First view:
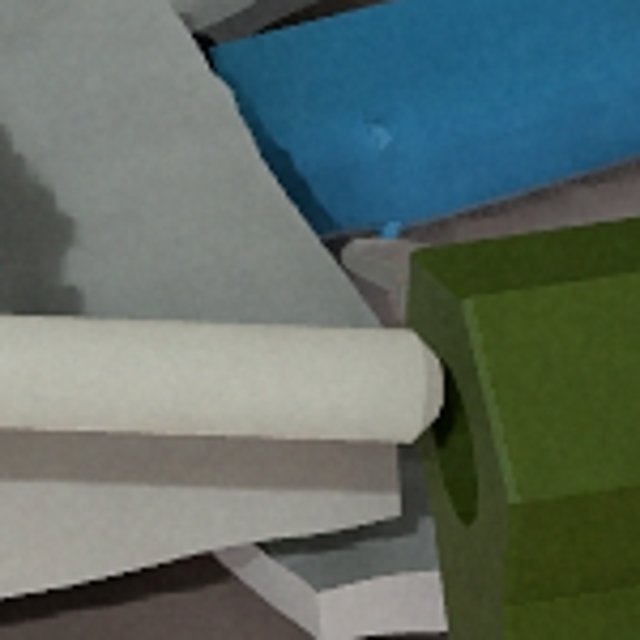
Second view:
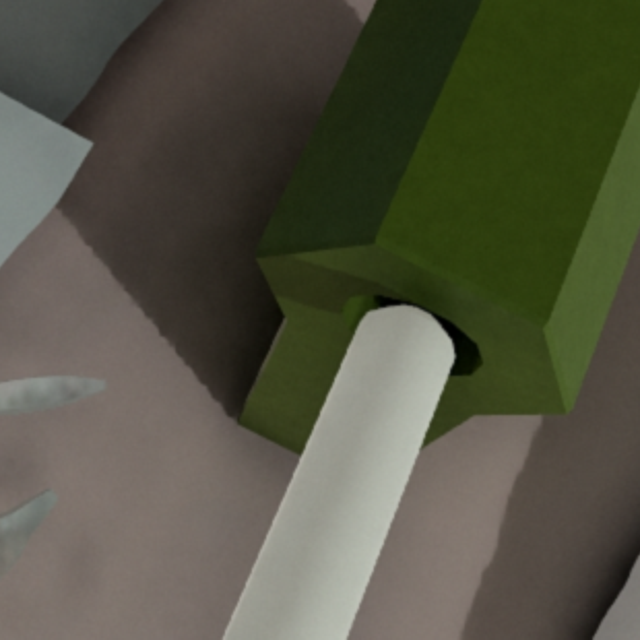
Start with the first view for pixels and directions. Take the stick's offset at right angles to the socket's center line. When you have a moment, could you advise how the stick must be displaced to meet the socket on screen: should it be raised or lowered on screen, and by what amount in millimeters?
Lowered, 3.5 mm
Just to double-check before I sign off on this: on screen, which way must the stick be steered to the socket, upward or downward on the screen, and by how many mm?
Downward, 3.5 mm
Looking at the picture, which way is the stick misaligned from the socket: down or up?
Up
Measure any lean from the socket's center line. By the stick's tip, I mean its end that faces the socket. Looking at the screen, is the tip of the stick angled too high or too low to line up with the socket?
Too low
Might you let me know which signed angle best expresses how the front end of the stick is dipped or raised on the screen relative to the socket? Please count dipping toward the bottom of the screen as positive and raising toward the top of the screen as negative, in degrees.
+10°
